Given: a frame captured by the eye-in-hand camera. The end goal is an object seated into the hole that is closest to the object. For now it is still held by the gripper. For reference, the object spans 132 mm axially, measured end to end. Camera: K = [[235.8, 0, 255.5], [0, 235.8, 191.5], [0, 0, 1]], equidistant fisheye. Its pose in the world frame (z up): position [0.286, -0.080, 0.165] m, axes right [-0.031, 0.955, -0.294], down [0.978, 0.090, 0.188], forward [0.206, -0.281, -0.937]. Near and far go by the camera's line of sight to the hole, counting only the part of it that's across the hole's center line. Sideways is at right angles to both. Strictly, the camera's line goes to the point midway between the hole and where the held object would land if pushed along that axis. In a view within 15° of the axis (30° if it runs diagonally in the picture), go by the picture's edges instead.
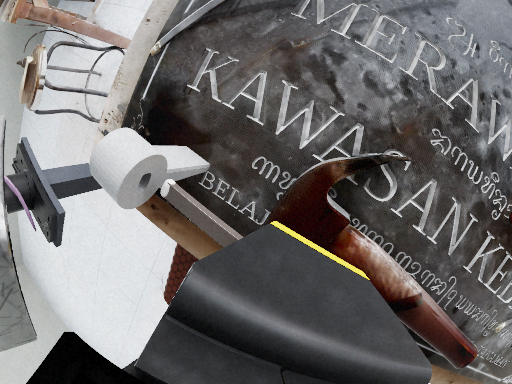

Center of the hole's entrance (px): (143, 183)
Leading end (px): (164, 185)
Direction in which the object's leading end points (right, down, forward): [-0.80, -0.58, 0.16]
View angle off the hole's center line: 59.9 degrees
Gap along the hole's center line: 8.5 mm
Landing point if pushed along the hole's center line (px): (153, 175)
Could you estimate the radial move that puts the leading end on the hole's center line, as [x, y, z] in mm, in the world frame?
[2.9, -1.8, 5.0]
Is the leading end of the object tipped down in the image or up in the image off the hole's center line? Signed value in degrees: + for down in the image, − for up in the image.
+0.2
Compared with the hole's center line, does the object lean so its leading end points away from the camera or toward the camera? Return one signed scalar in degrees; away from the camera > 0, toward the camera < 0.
+2.0
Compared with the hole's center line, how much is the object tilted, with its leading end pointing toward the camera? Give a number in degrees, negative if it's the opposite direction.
-2.0
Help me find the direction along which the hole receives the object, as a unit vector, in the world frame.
[-0.53, -0.85, 0.00]
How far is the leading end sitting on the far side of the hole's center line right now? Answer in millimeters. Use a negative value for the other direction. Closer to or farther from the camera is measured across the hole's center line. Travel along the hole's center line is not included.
+2.2
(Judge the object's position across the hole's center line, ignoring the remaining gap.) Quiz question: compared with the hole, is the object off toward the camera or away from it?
Away from it
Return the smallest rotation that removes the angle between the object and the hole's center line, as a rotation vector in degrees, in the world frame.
[-1, 1, -1]
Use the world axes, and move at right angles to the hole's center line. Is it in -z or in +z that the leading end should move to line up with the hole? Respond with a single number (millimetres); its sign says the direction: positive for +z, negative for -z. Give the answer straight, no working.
+5.0
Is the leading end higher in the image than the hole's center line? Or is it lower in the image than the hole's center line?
Higher
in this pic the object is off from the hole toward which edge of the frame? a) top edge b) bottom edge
a
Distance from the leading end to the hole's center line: 6.1 mm
